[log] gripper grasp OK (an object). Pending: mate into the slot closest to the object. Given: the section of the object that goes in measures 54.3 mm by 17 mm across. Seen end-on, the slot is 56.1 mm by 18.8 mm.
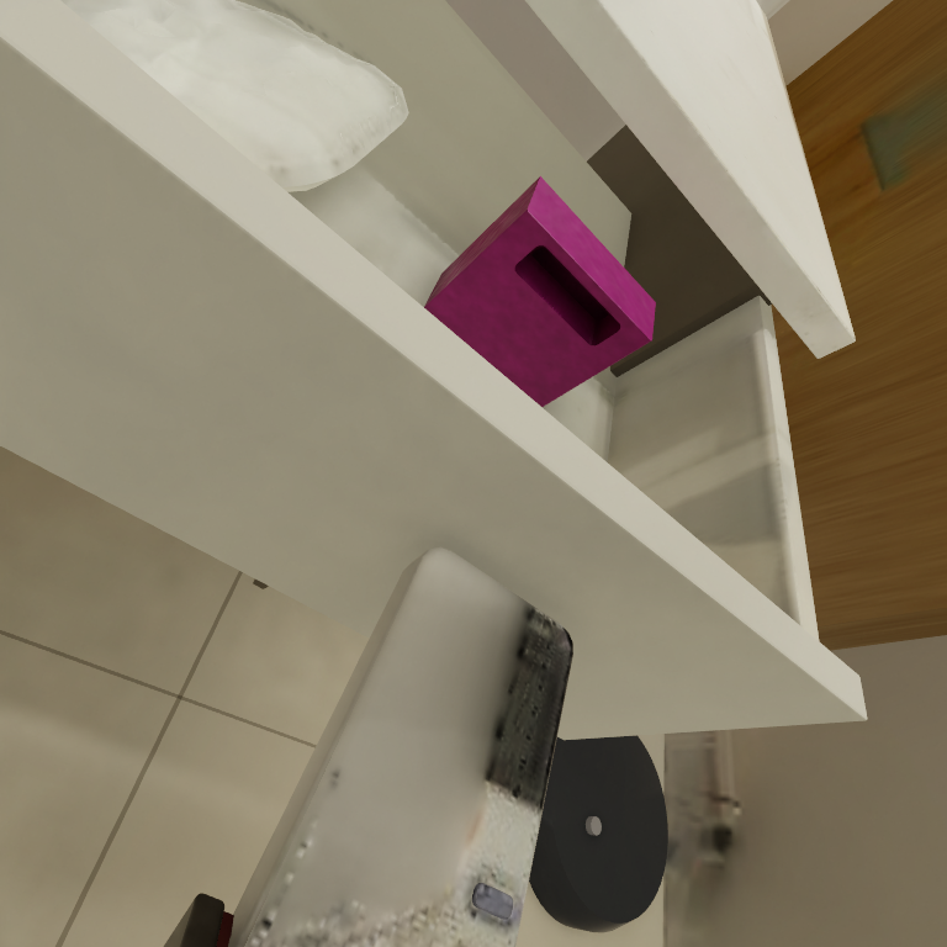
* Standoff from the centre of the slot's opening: 155.8 mm
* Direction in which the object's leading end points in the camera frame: [0.29, -0.68, 0.67]
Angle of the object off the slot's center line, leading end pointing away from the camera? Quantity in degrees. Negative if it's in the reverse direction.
5
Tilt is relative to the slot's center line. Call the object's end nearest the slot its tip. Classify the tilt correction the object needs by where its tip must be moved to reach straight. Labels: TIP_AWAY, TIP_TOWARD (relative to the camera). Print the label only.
TIP_TOWARD
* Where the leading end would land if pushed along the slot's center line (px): (569, 297)
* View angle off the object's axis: 58 degrees
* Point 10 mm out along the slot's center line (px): (565, 311)
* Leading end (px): (494, 594)
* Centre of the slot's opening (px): (568, 298)
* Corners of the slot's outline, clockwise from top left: (511, 268), (541, 242), (623, 327), (592, 348)
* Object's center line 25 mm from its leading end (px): (469, 670)
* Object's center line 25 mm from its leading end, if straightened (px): (473, 675)
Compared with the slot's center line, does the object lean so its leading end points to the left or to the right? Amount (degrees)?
4 degrees right
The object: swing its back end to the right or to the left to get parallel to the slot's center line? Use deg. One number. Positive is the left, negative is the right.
-4
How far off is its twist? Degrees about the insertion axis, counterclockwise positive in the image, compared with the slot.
+9
